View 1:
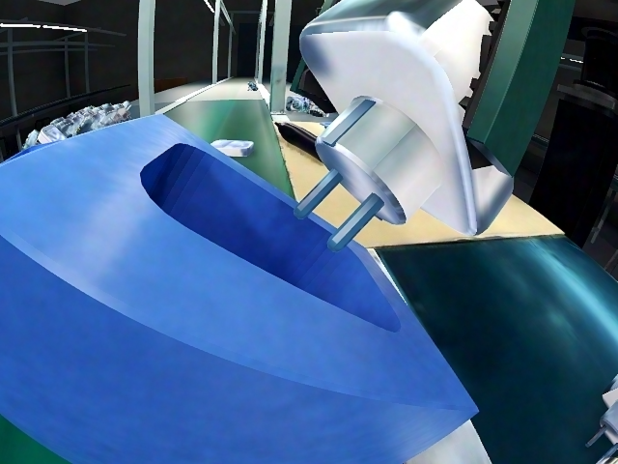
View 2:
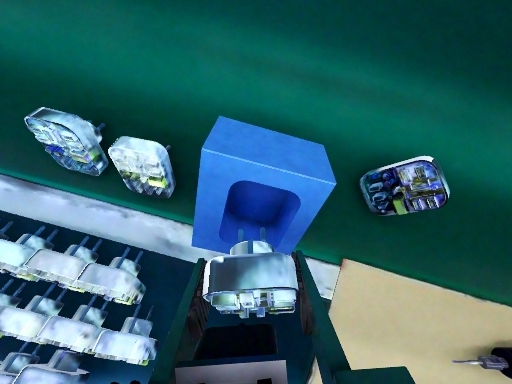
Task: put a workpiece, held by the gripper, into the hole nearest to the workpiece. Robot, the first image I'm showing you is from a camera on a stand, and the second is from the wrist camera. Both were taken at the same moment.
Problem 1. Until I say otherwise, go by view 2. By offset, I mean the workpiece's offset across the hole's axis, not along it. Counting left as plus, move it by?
-3.3 mm
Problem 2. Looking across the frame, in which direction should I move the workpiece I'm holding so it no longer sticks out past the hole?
To the right.
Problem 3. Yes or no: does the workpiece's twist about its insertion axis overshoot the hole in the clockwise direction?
No
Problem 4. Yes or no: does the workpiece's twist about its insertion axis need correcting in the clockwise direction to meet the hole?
Yes
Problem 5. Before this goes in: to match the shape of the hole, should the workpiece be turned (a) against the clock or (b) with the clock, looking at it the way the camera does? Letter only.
b
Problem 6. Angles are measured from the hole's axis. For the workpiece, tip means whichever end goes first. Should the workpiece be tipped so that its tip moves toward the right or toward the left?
Its tip should move toward the right.
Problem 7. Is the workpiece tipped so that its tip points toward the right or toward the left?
Its tip points toward the left.
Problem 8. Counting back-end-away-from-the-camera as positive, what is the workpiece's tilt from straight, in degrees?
12 degrees
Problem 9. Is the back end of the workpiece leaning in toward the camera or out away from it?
away
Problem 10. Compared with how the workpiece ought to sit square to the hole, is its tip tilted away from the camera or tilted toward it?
Toward it
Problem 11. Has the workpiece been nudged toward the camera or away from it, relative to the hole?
Away from it
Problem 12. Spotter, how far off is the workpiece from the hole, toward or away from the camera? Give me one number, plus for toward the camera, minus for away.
-5.4 mm
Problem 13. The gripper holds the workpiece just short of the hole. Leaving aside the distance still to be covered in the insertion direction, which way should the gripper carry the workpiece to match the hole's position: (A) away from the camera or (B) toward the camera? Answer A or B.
B
